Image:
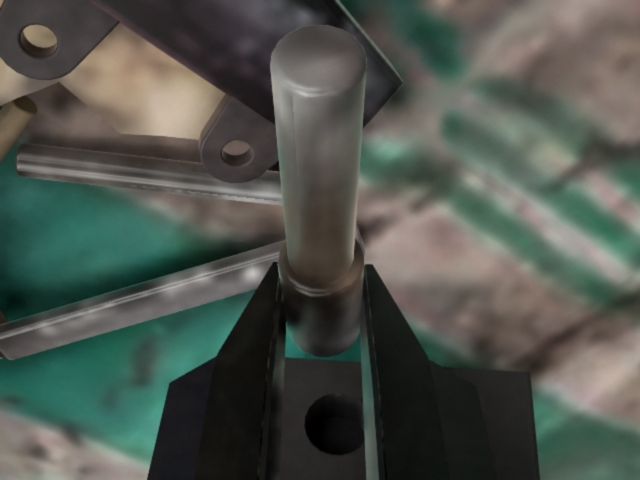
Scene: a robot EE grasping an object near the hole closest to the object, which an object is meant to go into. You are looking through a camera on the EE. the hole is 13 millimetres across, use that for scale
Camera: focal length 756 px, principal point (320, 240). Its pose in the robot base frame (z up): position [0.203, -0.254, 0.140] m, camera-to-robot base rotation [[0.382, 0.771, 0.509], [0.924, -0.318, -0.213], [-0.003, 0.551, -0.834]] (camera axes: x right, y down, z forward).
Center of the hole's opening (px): (337, 423)
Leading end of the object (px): (324, 325)
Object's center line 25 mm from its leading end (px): (320, 249)
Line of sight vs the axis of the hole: 22.8°
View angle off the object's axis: 23.9°
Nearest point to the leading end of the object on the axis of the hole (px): (336, 337)
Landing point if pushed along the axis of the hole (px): (327, 412)
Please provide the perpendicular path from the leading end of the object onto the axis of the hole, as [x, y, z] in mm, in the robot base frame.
[1.4, 1.5, 2.1]
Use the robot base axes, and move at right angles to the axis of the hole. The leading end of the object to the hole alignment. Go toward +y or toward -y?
+y
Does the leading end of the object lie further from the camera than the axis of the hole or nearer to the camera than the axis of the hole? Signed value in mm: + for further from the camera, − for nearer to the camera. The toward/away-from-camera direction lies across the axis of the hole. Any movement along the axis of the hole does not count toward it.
2.3
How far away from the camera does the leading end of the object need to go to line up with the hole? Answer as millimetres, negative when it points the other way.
-2.3
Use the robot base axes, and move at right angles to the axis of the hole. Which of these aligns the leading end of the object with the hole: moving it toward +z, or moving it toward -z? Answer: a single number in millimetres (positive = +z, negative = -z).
2.1
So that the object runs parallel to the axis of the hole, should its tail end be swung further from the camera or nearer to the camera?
Further
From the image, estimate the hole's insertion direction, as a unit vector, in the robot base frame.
[0.88, -0.34, -0.34]
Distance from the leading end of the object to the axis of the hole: 3.0 mm
